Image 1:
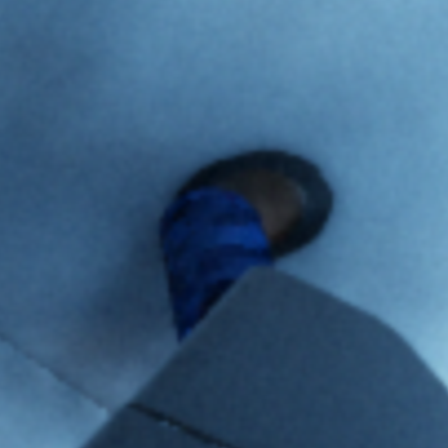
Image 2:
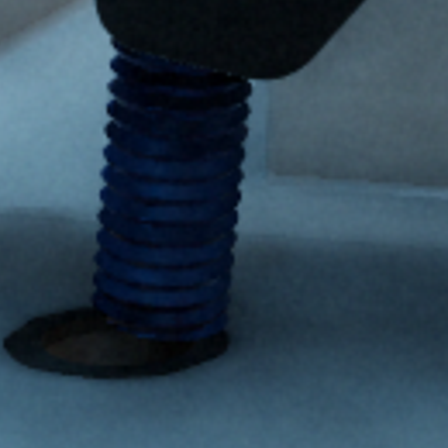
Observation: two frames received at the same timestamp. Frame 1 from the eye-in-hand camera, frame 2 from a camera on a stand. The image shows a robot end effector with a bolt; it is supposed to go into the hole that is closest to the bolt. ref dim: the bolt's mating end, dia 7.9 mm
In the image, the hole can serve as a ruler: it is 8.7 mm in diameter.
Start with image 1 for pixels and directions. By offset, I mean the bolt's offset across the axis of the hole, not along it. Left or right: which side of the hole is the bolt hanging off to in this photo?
left

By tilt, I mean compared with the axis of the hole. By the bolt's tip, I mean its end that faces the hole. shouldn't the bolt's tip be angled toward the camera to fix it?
yes

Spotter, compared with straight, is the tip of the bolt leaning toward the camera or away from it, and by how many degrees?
Away from the camera, 8°
